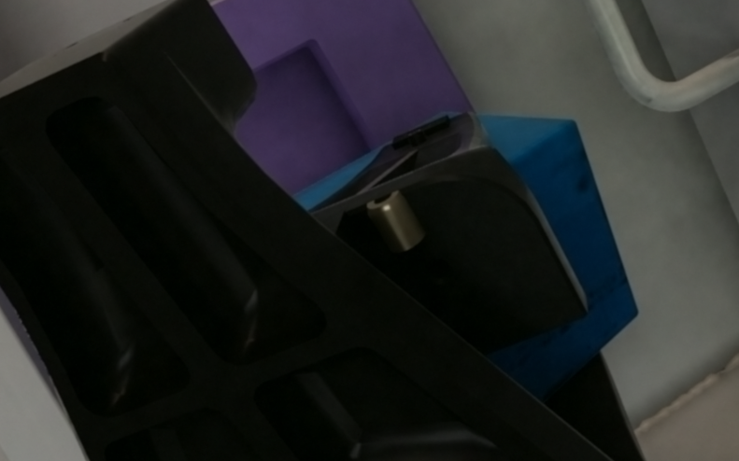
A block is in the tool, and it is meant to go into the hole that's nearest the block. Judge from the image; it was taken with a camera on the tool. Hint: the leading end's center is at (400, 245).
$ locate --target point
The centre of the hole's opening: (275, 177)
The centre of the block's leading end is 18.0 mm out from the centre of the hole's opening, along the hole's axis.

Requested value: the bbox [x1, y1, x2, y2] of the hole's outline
[114, 36, 417, 323]

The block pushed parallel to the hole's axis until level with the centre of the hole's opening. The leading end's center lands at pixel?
(387, 236)

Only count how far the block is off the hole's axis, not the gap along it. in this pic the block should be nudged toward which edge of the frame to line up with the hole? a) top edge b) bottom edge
a

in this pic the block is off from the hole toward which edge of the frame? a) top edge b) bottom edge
b

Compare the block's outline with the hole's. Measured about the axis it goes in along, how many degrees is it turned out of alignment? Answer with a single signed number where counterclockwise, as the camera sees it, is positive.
-5 degrees

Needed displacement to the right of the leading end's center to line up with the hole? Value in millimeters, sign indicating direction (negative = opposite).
-27.1

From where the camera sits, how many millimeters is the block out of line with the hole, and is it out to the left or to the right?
27.1 mm, to the right

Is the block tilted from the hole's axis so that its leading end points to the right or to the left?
Left

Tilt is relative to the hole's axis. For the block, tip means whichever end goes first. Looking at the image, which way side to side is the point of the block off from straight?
Left

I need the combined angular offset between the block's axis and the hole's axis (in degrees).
20°
